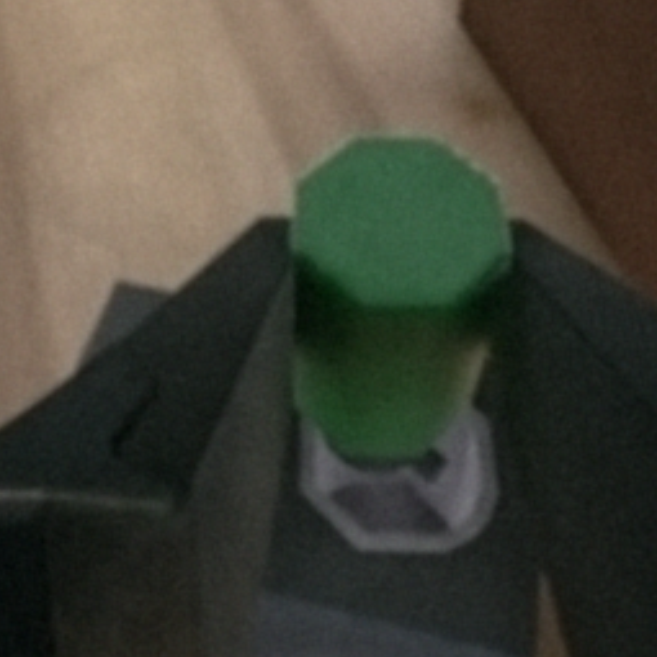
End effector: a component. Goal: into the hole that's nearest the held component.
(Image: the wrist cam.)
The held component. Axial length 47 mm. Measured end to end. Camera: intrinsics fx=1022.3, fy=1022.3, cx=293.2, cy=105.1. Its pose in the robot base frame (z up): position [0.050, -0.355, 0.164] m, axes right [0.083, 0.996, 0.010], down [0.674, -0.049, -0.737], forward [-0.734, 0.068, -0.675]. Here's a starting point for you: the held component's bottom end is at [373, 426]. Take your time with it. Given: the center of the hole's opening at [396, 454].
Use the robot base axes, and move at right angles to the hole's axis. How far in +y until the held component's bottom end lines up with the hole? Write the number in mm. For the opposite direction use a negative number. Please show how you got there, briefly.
Move right ≈ 3.4 mm, along [0.27, 0.96, 0.00]
Move away from the camera ≈ -1.5 mm, along [-0.96, 0.27, 0.00]
y: 3.4 × 0.96 + -1.5 × 0.27 = 2.9 mm
=> 2.9
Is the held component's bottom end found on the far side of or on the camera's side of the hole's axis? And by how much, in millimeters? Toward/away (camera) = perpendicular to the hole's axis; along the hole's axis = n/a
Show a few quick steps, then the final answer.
Bottom at [373, 426], hole at [396, 454]
Gap along the axis ≈ 3.3 mm
Pushed straight in, it lands at [371, 439]
Its miss has a component of 10.4 px away from the camera
Scale that way ≈ 7.06 px/mm
Offset = 10.4 / 7.06 = 1.5 mm
=> 1.5 mm to the far side
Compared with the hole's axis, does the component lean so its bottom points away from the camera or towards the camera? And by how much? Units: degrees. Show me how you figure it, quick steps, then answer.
If it were straight, the component would be seen about 30° from end-on
It's seen about 24° from end-on
Its back end leans 30 - 24 = 6° towards the camera, so its bottom points away from the camera
=> 6 deg away
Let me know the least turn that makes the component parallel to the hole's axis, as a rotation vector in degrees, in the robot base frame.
[-1, -6, 0]
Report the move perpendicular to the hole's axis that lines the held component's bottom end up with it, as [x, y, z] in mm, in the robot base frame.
[2.3, 2.9, 0.0]
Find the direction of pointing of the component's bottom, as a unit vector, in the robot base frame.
[-0.10, 0.02, -0.99]
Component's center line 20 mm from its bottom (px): [382, 350]
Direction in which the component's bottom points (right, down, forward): [0.00, 0.66, 0.75]
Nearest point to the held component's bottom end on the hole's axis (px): [398, 441]
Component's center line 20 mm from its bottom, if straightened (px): [384, 334]
